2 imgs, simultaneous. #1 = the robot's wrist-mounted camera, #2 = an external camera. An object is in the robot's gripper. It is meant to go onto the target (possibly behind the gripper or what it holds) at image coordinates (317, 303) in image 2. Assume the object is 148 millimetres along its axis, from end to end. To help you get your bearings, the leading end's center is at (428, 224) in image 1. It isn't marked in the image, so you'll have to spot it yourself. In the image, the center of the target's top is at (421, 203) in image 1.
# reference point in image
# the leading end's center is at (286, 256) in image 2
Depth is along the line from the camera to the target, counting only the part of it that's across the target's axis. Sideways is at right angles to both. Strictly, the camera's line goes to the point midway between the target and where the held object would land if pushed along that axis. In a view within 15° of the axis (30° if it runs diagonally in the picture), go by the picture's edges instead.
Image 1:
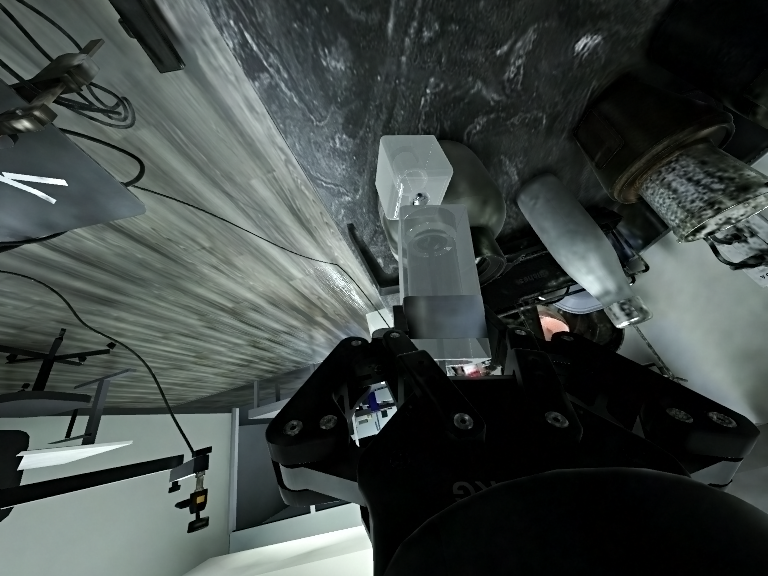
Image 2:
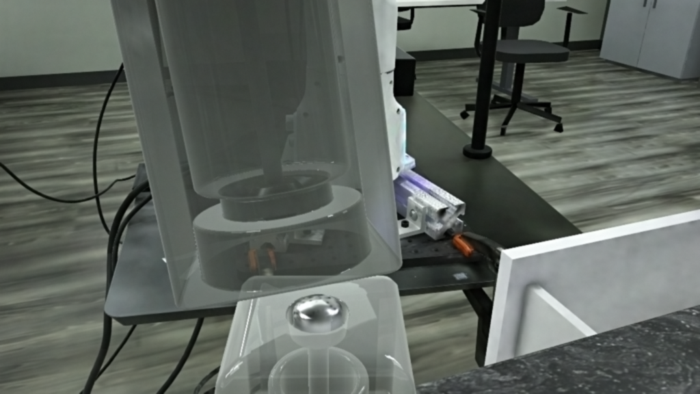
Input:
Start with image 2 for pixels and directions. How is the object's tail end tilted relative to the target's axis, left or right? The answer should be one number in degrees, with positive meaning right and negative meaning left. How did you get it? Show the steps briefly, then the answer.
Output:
Leading end at (286, 256)
50 mm back along its center line: (251, 42)
If it were straight, that would be at (279, 44)
The difference has a component of 29.8 px left
At about 4.77 px/mm, that's 29.8 / 4.77 = 6.2 mm
Its tail end leans asin(6.2 / 50) = 7° that way, so its leading end points right
=> -7
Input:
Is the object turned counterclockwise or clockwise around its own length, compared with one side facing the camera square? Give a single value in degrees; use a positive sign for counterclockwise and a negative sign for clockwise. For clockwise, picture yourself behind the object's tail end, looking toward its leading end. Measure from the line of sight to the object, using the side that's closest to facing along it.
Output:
0
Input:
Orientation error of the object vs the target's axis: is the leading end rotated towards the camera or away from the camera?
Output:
towards
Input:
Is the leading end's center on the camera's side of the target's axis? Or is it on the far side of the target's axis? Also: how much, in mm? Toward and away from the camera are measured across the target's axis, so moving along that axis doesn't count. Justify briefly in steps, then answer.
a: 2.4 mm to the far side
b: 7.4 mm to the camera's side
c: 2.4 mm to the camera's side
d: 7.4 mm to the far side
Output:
Image 2: leading end at (286, 256), target at (317, 303)
Image 1: leading end at (428, 224), target at (421, 203)
Let g be the gap along the axis, d the offset away from image 2's camera, and s the offset to the right in image 2
s ≈ -7.4 mm
In image 2 it looks 11.3 mm out along the axis: 0.81 g + 0.58 d + 0.02 s = 11.3
In image 1 it looks -1.3 mm across the axis (right is positive): -0.89 d + 0.46 s = -1.3
Solving: g = 15.8 mm, d = -2.4 mm
=> c
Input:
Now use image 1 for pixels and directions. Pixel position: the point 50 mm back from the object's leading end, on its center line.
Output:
(434, 283)
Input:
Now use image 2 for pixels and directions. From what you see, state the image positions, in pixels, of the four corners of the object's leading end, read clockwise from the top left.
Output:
(197, 244), (363, 216), (406, 272), (174, 315)
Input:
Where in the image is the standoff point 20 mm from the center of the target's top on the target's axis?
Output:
(317, 235)
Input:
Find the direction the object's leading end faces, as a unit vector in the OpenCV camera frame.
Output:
[0.13, 0.96, 0.23]
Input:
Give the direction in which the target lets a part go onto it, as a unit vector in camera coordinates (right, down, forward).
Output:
[-0.01, 0.91, 0.42]
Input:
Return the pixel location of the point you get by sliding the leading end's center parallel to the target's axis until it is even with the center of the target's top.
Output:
(288, 310)
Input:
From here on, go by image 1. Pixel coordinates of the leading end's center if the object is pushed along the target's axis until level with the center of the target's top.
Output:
(422, 210)
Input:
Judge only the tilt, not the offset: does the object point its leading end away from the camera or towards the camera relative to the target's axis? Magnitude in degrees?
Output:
towards, 1°
